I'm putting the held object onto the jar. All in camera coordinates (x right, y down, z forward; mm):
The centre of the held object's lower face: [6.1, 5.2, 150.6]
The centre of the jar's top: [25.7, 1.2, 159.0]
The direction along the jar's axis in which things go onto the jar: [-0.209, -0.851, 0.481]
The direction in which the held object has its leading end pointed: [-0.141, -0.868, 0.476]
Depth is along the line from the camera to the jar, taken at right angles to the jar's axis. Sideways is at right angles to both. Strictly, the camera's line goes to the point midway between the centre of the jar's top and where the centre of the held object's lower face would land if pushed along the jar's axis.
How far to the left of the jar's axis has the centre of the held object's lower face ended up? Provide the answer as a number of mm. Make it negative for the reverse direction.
19

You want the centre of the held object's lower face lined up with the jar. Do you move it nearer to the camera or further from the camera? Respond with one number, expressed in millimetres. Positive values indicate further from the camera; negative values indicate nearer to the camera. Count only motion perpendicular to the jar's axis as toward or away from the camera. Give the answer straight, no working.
10

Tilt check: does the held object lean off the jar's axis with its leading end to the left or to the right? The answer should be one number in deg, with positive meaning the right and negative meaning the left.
4.0
